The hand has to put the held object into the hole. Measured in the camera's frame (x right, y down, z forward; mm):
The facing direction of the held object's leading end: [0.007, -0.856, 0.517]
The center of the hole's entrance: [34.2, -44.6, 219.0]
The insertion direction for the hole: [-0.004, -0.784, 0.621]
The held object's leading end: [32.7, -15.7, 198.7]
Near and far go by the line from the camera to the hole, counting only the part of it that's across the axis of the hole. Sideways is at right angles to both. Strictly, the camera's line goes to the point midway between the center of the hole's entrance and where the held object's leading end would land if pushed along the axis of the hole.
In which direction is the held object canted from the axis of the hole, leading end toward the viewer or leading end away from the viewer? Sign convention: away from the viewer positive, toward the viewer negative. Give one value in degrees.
-7

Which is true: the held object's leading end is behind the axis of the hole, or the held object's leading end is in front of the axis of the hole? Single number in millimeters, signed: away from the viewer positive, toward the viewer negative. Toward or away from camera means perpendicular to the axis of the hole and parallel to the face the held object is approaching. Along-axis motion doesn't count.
2

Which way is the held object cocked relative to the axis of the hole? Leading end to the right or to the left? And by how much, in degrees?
right, 2 degrees

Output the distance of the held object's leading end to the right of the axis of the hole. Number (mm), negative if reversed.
-2
